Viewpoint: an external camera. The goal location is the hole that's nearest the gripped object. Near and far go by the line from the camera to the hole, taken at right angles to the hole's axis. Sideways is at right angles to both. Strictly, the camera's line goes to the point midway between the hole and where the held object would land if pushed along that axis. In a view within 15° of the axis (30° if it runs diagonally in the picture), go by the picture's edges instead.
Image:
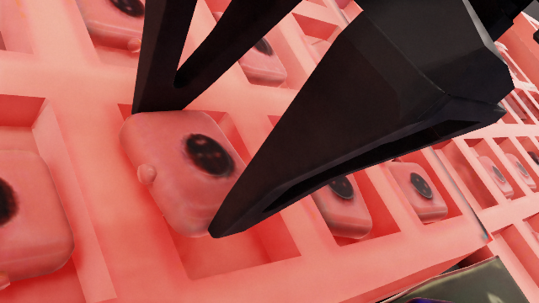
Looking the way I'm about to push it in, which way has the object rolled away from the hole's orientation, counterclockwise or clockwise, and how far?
Counterclockwise, 7°.
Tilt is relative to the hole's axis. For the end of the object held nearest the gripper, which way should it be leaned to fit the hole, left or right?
right
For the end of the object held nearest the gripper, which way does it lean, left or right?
left
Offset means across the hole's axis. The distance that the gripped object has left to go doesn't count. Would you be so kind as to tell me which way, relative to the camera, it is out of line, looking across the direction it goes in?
Toward the camera
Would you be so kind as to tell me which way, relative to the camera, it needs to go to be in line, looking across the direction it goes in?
Away from the camera
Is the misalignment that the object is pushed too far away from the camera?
No
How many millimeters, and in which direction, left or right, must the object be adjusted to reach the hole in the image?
7 mm, right
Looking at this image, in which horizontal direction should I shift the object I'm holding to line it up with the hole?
To the right.
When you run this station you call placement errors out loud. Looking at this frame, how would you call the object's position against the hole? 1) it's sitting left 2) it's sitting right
1
